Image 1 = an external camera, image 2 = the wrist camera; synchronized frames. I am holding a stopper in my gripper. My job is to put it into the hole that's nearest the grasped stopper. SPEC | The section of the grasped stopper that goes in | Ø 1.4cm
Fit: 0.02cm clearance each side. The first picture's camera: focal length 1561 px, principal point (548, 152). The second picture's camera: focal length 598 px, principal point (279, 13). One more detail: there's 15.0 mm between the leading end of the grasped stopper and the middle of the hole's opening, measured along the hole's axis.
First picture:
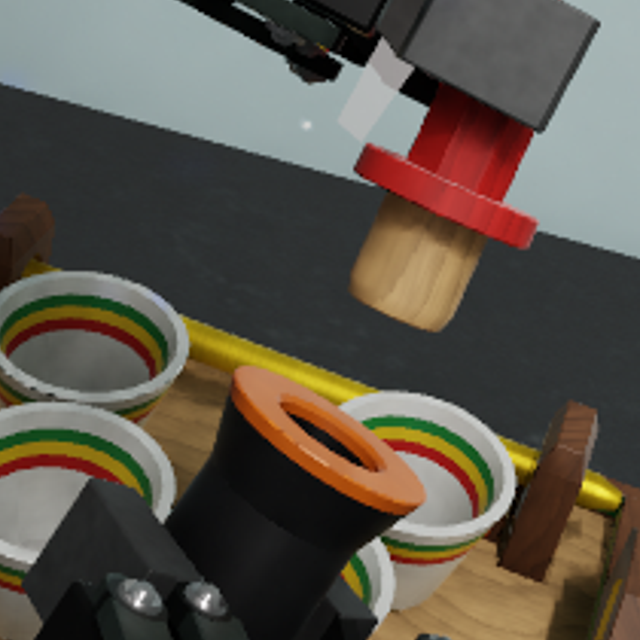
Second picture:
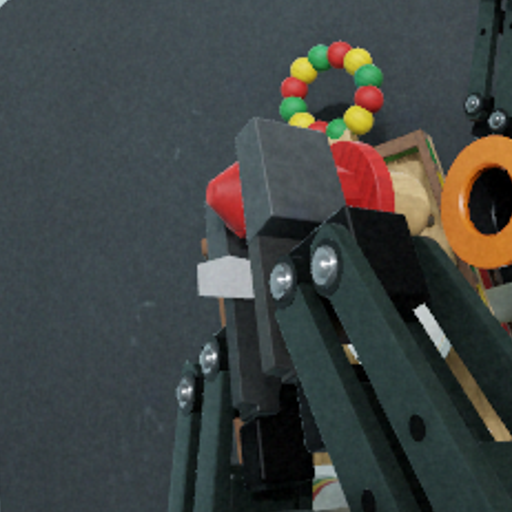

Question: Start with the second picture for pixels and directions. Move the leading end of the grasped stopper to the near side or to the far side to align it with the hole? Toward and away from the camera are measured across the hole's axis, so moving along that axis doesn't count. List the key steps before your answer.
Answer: The second picture: leading end at (408, 207), hole at (486, 199)
The first picture: leading end at (393, 312), hole at (332, 432)
Let g be the gap along the axis, d the offset away from the second picture's camera, and s the offset downward in the second picture
s ≈ 6.4 mm
In the second picture it looks 14.2 mm out along the axis: 0.71 g + 0.7 d - 0.02 s = 14.2
In the first picture it looks 16.4 mm out along the axis: 0.97 g + 0.18 d + 0.13 s = 16.4
Solving: g = 15.1 mm, d = 5.2 mm
Final answer: near side
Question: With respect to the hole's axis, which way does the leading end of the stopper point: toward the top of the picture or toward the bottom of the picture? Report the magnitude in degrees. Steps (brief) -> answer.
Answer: Leading end at (408, 207)
30 mm back along its center line: (286, 198)
If it were straight, that would be at (285, 171)
The difference has a component of 25.5 px toward the bottom of the picture
At about 5.51 px/mm, that's 25.5 / 5.51 = 4.6 mm
Its tail end leans asin(4.6 / 30) = 9° that way, so its leading end points toward the top of the picture
Final answer: 9 degrees up
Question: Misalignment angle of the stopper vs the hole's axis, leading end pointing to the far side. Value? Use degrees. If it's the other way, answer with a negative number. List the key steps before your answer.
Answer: If it were straight, the stopper would be seen about 52° from end-on
It's seen about 47° from end-on
Its tail end leans 52 - 47 = 5° to the near side, so its leading end points to the far side
Final answer: 5
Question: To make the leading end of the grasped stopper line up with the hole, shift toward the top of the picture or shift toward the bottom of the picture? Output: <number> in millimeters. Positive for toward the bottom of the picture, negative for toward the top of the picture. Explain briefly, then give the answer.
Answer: Leading end at (408, 207), hole at (486, 199)
Gap along the axis ≈ 15.0 mm
Pushed straight in, it lands at (462, 224)
Its miss has a component of 30.7 px toward the bottom of the picture
Scale that way ≈ 4.77 px/mm
Offset = 30.7 / 4.77 = 6.4 mm
Final answer: -6.4
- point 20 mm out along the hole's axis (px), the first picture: (427, 296)
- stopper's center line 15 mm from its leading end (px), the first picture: (443, 203)
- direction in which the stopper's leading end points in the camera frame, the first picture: [-0.42, 0.91, -0.01]
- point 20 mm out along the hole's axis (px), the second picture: (412, 175)
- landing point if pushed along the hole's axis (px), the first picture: (325, 410)
